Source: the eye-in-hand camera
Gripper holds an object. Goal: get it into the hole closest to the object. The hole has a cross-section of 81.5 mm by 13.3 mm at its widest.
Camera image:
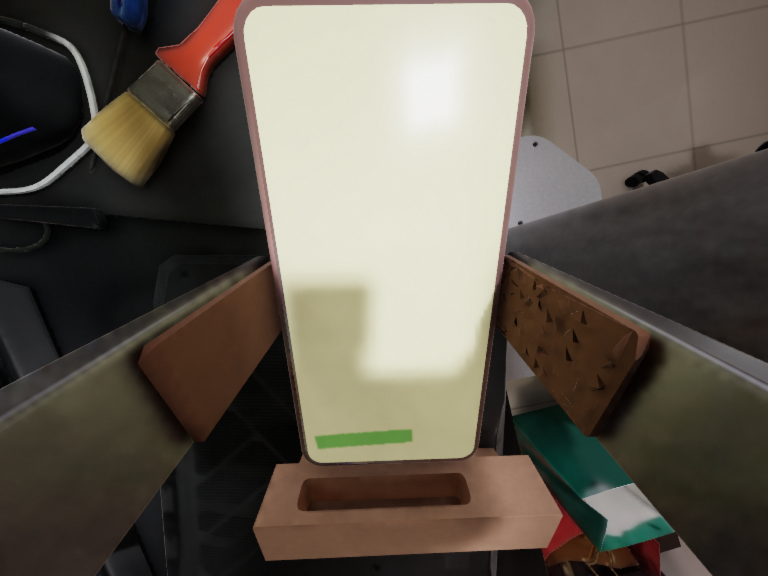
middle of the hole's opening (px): (384, 490)
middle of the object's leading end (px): (390, 456)
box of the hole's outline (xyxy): [294, 472, 473, 511]
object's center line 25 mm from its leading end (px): (389, 413)
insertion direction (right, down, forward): [0.01, 0.93, 0.38]
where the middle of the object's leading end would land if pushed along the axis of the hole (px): (389, 484)
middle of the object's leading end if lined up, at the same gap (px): (384, 462)

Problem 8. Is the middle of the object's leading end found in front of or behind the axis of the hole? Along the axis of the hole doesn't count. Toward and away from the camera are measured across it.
behind

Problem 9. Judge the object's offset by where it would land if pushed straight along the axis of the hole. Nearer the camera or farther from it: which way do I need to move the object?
Nearer the camera.

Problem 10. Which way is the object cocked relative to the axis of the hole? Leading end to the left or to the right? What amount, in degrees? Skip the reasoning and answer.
1° right

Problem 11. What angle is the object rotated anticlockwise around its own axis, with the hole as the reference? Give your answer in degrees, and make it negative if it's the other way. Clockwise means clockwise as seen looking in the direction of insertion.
-1

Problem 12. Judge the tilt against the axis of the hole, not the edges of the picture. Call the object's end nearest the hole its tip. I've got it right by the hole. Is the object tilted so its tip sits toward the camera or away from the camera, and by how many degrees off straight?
Tip toward the camera, 5°

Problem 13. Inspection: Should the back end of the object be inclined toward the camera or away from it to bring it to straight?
The back end should be inclined 5° toward the camera.
